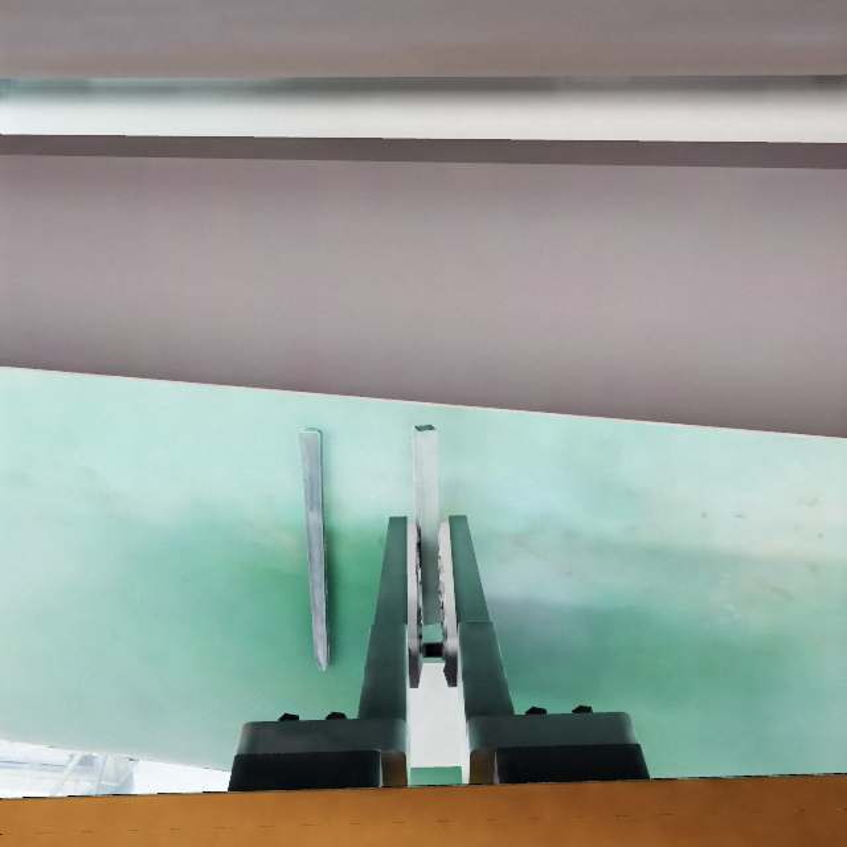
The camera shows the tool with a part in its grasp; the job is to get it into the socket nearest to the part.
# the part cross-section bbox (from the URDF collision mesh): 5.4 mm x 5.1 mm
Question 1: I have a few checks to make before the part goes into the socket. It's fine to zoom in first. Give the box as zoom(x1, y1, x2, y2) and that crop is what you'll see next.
zoom(360, 500, 540, 680)
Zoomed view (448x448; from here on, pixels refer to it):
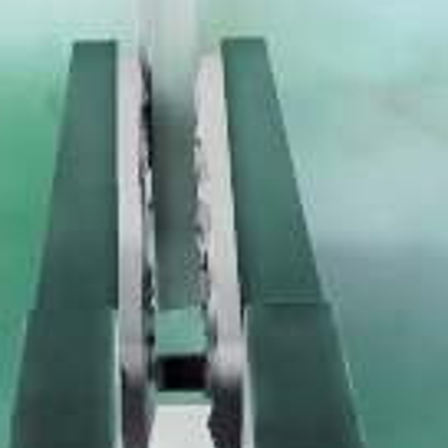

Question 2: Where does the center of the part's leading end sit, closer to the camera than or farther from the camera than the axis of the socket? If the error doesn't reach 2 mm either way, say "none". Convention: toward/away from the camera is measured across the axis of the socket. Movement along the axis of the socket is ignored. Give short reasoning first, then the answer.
Leading end at [172, 297], socket at [189, 372]
Gap along the axis ≈ 8.9 mm
Pushed straight in, it lands at [174, 374]
Its miss has a component of 1.5 px closer to the camera
Scale that way ≈ 5.08 px/mm
Offset = 1.5 / 5.08 = 0.3 mm
So: none

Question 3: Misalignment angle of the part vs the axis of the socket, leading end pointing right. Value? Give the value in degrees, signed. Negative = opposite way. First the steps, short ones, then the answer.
Leading end at [172, 297]
30 mm back along its center line: [166, 30]
If it were straight, that would be at [165, 25]
The difference has a component of 1.1 px right
At about 10.06 px/mm, that's 1.1 / 10.06 = 0.1 mm
Its tail end leans asin(0.1 / 30) = 0° that way
So: 0

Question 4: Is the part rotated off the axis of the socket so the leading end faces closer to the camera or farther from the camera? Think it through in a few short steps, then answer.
Leading end at [172, 297]
30 mm back along its center line: [166, 30]
If it were straight, that would be at [165, 25]
The difference has a component of 5.3 px closer to the camera
At about 3.61 px/mm, that's 5.3 / 3.61 = 1.5 mm
Its tail end leans asin(1.5 / 30) = 3° that way, so its leading end points farther from the camera
So: Farther
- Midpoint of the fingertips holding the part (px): [170, 106]
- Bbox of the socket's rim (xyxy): [162, 356, 217, 388]
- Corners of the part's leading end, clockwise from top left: [141, 288], [187, 279], [204, 306], [156, 315]
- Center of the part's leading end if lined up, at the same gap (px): [187, 295]
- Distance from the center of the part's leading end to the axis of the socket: 1.6 mm
